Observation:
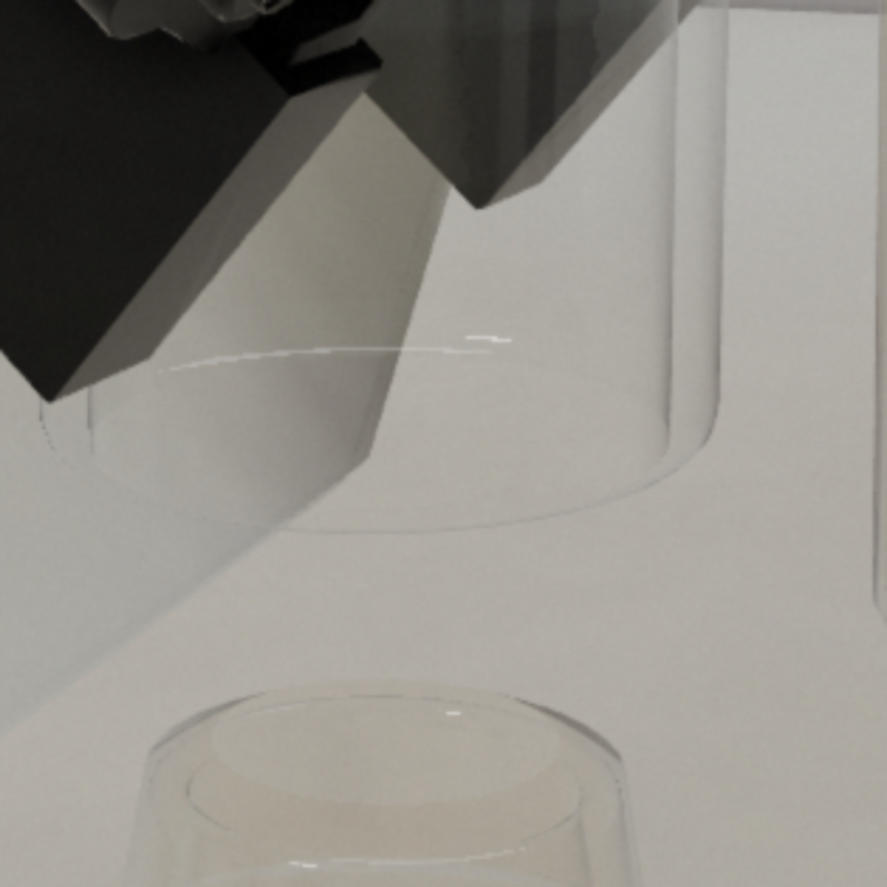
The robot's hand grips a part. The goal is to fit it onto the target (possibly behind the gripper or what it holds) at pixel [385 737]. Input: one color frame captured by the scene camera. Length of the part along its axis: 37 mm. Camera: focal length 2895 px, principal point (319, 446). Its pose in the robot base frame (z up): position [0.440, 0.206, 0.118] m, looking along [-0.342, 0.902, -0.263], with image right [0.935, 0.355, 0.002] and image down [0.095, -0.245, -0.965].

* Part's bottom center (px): (379, 444)
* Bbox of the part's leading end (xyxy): [49, 364, 713, 545]
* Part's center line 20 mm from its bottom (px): (373, 50)
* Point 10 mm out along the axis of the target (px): (386, 552)
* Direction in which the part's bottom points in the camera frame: [0.02, 0.96, 0.27]
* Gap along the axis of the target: 15.0 mm
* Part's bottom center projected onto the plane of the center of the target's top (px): (377, 722)
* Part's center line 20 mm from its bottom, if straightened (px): (382, 49)
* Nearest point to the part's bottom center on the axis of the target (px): (387, 455)
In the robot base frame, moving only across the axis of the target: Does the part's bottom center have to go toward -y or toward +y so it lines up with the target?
-y
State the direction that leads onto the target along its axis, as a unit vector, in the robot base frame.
[0.00, 0.00, -1.00]
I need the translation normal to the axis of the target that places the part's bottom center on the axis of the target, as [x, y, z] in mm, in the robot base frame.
[1.1, -2.0, 0.0]
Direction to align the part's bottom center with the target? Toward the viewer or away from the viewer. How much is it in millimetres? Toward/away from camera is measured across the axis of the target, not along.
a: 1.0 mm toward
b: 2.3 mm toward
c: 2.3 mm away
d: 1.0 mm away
b
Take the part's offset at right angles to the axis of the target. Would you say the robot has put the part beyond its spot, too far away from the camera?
Yes
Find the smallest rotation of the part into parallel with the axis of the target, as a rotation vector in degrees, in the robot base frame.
[-1, 1, 0]
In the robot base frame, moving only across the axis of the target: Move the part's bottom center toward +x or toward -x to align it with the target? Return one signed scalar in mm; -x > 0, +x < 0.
-1.1
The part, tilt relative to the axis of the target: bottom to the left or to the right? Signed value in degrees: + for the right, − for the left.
1.3
